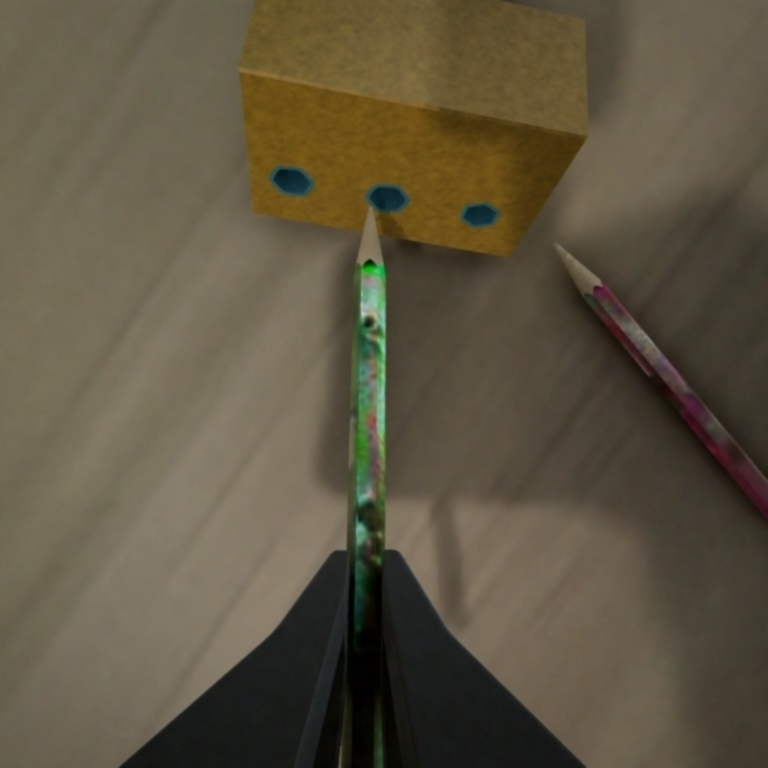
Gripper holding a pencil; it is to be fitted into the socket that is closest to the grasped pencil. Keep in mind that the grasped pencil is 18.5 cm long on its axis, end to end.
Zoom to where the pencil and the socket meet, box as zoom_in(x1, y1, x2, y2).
zoom_in(270, 80, 480, 290)
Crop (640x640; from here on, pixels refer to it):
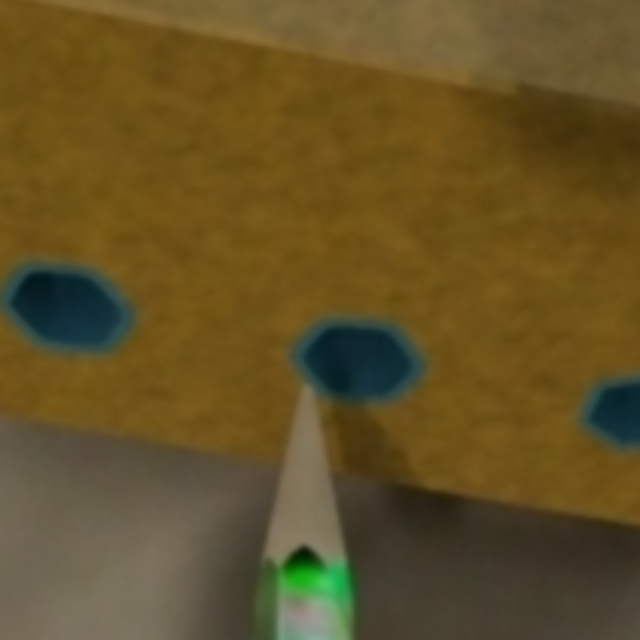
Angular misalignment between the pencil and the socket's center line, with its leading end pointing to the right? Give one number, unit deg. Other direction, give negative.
-5
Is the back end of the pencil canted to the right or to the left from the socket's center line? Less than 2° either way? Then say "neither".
right
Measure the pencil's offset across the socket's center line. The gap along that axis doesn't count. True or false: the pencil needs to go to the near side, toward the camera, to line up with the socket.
False
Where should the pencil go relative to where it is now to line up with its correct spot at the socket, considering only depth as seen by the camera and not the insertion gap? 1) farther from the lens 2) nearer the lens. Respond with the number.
1
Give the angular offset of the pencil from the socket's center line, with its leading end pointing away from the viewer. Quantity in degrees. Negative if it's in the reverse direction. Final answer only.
3
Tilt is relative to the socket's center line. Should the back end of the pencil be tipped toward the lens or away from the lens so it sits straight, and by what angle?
Away from the lens, 3°
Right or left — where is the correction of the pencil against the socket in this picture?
Right
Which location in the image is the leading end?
(307, 388)
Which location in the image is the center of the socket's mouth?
(357, 362)
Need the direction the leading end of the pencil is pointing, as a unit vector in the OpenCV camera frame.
[0.00, -0.92, 0.39]
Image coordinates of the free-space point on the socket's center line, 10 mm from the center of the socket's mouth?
(346, 459)
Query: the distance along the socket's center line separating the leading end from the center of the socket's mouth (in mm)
6 mm
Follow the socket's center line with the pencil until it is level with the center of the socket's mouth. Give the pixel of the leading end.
(315, 325)
